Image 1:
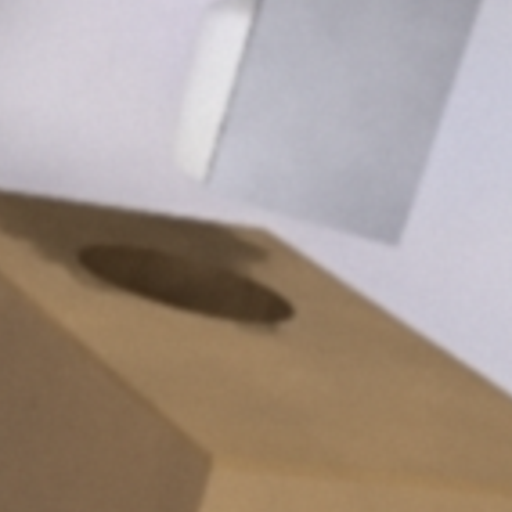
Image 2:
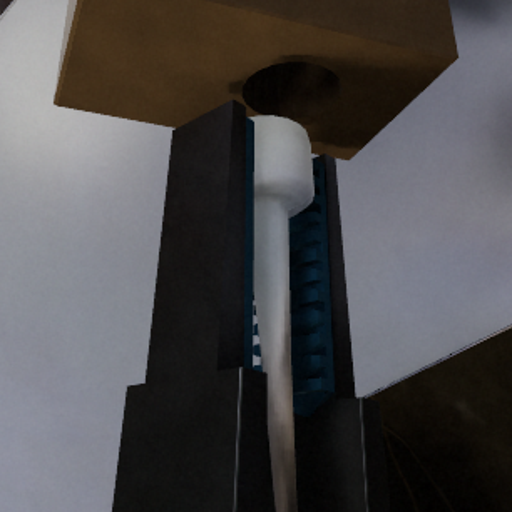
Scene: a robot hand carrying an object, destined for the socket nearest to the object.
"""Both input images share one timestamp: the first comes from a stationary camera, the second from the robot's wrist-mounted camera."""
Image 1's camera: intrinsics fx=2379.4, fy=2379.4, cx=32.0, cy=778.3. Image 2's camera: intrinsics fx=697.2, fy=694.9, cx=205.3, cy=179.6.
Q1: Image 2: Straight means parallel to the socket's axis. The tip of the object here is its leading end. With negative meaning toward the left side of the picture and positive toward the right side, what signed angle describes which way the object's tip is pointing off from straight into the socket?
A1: -2°
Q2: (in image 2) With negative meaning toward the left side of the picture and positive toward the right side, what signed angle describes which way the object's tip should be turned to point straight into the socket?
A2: +2°
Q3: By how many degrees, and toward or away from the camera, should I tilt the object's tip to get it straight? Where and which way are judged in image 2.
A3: 2 degrees, toward the camera.
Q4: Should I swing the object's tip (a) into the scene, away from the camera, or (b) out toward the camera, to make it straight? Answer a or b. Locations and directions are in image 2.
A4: b
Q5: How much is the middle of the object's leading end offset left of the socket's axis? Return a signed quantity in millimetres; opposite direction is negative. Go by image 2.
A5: 6
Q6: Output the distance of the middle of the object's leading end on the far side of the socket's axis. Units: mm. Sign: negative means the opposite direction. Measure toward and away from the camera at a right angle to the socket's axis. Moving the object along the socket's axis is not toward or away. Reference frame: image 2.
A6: 0
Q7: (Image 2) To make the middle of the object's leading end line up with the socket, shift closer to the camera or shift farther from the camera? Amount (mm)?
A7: 0 mm
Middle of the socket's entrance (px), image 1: [185, 283]
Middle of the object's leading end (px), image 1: [277, 179]
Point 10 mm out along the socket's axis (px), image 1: [215, 177]
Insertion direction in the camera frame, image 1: [-0.24, 0.87, 0.43]
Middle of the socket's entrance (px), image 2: [291, 92]
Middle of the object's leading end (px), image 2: [261, 142]
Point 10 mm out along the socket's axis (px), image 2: [293, 132]
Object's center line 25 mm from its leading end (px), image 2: [269, 254]
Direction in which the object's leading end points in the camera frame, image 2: [-0.02, -0.87, 0.50]
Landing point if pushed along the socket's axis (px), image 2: [260, 94]
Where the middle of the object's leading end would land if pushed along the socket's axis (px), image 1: [240, 307]
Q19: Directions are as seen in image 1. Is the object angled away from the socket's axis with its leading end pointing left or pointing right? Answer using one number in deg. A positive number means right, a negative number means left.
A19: 3
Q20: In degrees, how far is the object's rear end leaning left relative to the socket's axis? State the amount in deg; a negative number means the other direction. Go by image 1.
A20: 3
